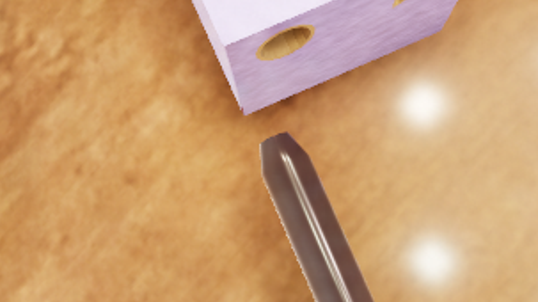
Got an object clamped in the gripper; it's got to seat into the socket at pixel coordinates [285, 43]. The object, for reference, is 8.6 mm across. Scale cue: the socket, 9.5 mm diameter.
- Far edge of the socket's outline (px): (288, 52)
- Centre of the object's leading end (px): (273, 138)
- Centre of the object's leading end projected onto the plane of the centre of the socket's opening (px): (239, 64)
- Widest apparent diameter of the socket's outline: 56 px
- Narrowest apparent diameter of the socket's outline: 21 px

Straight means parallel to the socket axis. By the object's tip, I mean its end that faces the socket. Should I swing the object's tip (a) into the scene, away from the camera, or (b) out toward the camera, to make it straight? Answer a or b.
a

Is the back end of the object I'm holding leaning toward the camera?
No.
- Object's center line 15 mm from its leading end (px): (309, 221)
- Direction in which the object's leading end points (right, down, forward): [-0.40, -0.90, 0.16]

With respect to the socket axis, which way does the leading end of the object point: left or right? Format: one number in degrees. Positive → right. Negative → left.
+1.0

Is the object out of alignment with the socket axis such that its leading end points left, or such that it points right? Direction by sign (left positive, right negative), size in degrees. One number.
-1.0
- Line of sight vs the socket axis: 68.1°
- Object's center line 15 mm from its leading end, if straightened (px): (311, 220)
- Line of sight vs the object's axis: 79.8°
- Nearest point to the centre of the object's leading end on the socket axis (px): (321, 116)
